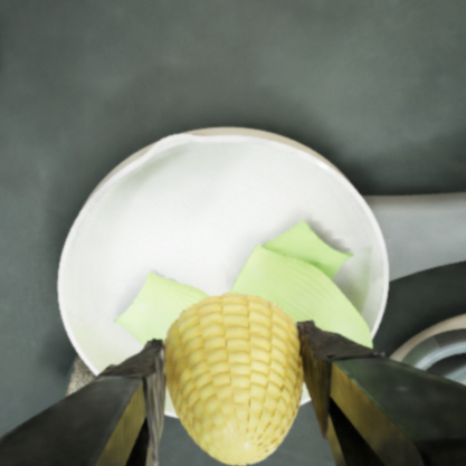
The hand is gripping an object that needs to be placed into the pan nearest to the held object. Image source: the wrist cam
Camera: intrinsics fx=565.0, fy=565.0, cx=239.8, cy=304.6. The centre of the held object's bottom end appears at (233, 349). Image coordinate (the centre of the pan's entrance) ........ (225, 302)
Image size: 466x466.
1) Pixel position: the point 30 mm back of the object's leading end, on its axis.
(240, 426)
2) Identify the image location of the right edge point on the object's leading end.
(301, 342)
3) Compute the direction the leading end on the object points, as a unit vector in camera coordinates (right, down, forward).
[-0.07, -0.54, 0.84]
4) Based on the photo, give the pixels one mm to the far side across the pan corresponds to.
2.4
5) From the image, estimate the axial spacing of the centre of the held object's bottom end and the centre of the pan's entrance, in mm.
43.3 mm
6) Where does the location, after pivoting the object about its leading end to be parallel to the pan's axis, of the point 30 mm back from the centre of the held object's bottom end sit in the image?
(240, 425)
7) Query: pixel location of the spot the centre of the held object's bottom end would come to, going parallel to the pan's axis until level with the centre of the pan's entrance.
(225, 273)
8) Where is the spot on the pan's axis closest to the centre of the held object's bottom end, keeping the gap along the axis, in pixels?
(233, 381)
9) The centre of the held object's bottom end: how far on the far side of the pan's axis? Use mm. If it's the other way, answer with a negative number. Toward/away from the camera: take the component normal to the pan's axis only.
-11.5
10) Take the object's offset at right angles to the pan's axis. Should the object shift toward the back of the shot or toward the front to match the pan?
Toward the back
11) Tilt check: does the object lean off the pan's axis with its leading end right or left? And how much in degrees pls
Right, 0.1°
